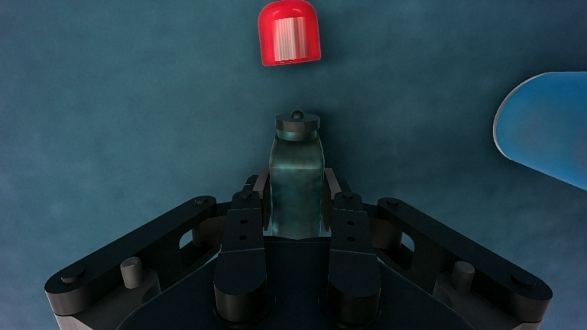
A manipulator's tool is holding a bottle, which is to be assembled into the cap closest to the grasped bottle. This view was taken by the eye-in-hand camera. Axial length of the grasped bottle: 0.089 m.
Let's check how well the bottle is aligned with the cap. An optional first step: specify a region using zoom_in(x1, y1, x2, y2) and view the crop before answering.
zoom_in(170, 0, 430, 260)
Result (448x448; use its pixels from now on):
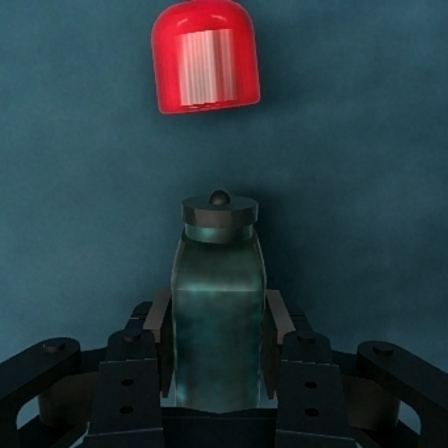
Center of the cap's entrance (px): (210, 108)
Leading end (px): (219, 189)
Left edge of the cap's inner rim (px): (166, 113)
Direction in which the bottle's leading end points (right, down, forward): [0.01, -0.93, -0.38]
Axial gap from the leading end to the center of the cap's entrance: 23.1 mm
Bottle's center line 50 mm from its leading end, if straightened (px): (234, 333)
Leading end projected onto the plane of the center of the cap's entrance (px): (211, 107)

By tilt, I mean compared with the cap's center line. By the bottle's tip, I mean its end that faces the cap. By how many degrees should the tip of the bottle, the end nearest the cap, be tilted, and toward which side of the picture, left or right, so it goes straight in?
7° to the left

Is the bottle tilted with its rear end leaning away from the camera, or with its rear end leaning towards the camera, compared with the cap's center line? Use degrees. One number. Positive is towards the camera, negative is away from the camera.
+1
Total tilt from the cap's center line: 7°
